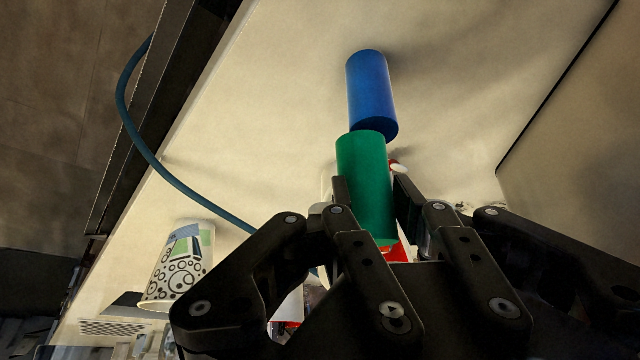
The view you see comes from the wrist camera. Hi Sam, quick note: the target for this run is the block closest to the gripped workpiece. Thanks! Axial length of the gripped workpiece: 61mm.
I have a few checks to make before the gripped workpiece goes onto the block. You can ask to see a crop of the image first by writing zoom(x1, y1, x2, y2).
zoom(300, 60, 480, 240)
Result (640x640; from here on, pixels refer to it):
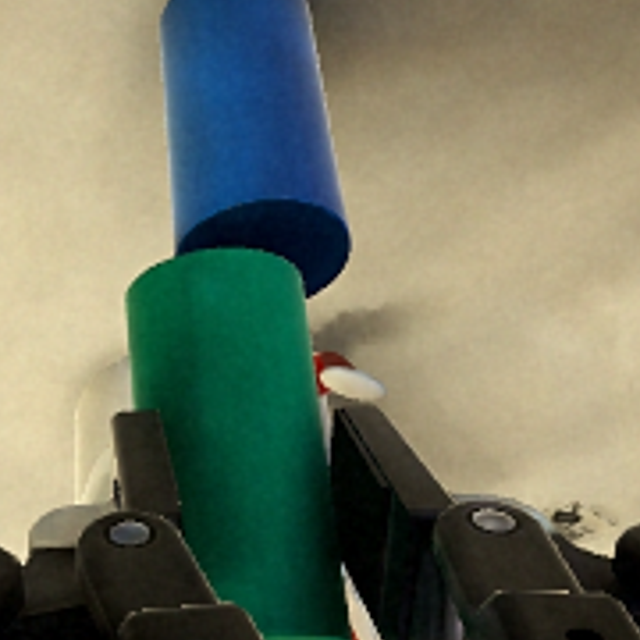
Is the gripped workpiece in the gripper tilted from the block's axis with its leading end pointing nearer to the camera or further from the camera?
Nearer
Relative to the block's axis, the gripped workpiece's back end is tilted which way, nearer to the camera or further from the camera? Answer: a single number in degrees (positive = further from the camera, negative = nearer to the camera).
+11
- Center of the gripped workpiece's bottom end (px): (212, 290)
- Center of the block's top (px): (262, 260)
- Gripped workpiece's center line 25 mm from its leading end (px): (227, 429)
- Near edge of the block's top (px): (257, 199)
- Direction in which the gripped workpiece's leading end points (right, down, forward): [-0.05, -0.93, 0.35]
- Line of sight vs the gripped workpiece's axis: 63°
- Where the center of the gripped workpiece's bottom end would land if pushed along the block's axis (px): (210, 265)
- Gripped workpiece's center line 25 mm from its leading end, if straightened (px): (224, 416)
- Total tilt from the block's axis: 11°
